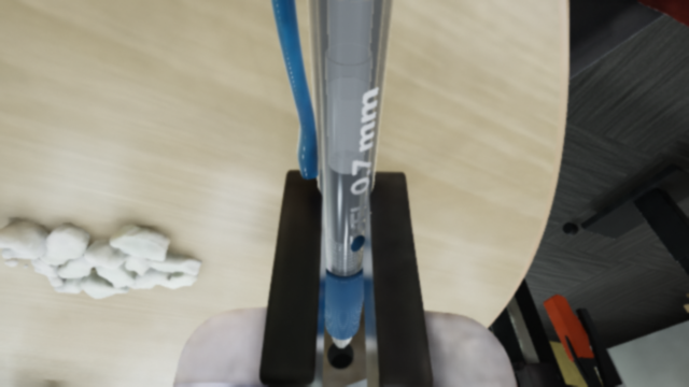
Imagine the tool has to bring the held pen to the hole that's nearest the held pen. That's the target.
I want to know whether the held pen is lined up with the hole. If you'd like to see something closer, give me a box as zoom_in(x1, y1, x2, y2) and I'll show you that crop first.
zoom_in(270, 277, 380, 387)
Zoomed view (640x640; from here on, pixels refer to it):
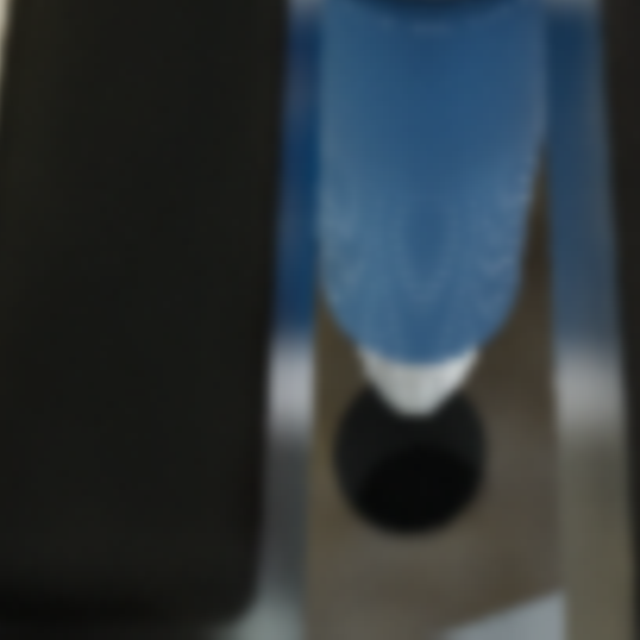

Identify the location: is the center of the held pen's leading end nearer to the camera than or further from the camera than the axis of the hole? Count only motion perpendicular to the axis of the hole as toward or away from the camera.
further

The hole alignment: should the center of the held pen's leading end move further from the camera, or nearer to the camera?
nearer

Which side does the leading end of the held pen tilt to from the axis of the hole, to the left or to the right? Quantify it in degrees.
3.3° left
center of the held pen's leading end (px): (416, 383)
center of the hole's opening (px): (409, 451)
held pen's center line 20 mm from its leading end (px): (416, 253)
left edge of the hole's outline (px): (333, 467)
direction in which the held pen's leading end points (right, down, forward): [-0.01, 0.66, 0.75]
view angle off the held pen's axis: 18.7°
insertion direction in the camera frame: [0.05, 0.66, 0.75]
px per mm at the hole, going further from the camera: 17.2
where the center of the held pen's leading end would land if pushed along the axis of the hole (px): (418, 398)
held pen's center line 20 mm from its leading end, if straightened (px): (394, 253)
